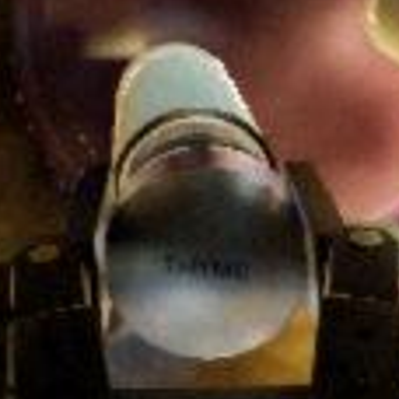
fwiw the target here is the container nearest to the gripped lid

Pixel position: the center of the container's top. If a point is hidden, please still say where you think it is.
[199, 206]

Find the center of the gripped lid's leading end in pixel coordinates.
[204, 237]

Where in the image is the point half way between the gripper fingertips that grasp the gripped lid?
[201, 200]

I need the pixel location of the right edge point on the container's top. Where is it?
[276, 189]

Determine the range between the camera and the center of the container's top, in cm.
16.3 cm

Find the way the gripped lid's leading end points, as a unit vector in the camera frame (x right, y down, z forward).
[0.03, -0.19, 0.98]

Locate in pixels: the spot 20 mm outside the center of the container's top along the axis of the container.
[209, 250]

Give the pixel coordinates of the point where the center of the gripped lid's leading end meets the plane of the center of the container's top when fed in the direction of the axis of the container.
[198, 212]

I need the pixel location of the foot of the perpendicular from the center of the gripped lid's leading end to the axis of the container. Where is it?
[205, 230]

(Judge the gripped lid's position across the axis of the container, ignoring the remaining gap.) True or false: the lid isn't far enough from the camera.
False

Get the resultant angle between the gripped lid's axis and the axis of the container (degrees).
5.4
